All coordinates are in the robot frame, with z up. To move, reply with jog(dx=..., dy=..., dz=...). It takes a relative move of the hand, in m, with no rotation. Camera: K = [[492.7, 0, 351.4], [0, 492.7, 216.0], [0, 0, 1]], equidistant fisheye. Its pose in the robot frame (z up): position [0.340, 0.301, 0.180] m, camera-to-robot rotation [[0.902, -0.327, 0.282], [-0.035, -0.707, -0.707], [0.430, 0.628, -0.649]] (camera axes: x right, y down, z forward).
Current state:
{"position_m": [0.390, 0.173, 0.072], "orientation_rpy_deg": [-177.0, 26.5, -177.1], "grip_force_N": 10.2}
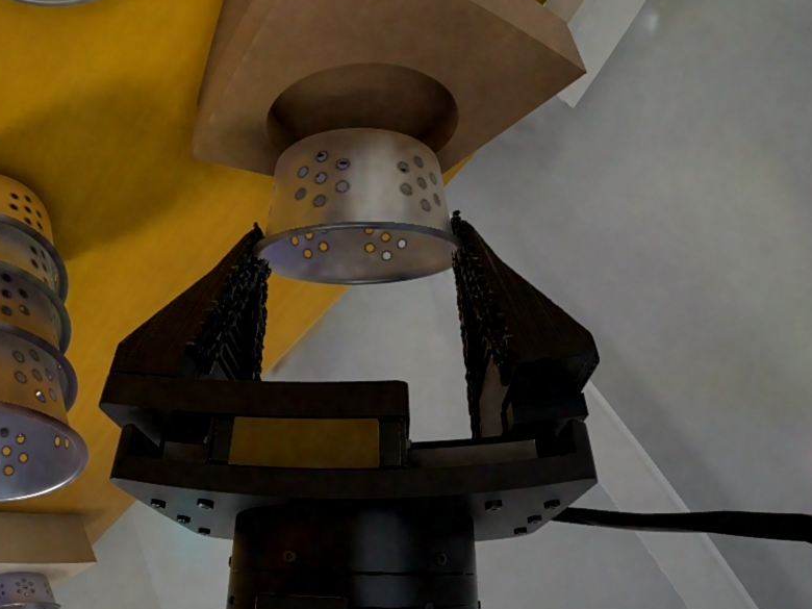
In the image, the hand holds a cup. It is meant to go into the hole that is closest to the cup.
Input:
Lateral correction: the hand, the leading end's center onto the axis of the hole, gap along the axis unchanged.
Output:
jog(dx=0.000, dy=0.016, dz=0.006)

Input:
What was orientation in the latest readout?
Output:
[-177.0, 26.5, -177.1]

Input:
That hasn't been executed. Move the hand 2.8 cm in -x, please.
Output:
jog(dx=-0.028, dy=0.000, dz=0.000)
